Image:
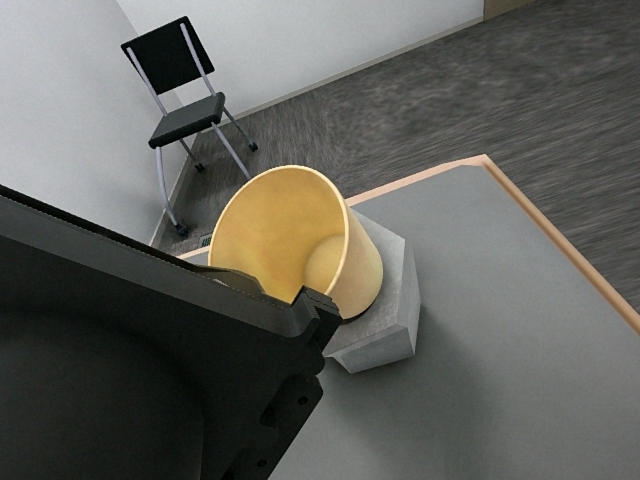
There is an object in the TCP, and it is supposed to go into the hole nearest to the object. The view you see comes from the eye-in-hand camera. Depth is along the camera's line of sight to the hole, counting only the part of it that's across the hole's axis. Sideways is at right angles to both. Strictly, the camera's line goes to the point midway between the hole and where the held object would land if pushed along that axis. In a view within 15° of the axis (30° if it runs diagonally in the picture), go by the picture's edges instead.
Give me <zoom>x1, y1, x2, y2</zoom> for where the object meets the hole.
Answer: <zoom>210, 150, 440, 380</zoom>
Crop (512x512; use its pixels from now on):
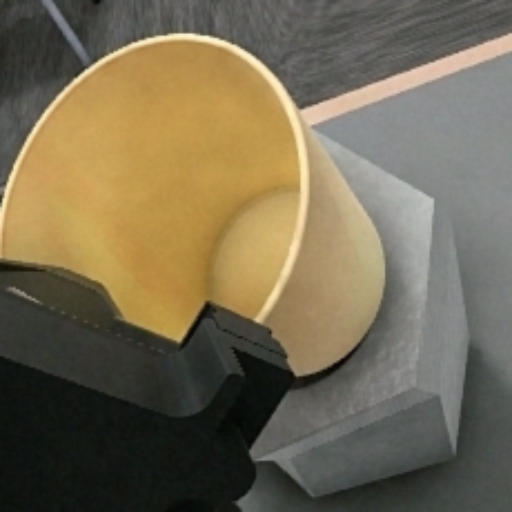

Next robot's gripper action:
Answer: Shift the object 3 mm down in the image and 5 mm farther from the camera. Then guide it straight in.
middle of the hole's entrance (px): (275, 279)
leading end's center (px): (291, 276)
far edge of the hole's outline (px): (195, 240)
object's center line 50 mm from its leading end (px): (202, 237)
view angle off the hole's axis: 27 degrees
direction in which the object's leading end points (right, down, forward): [0.47, 0.28, 0.84]
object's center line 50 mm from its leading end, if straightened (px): (207, 234)
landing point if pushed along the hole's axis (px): (293, 277)
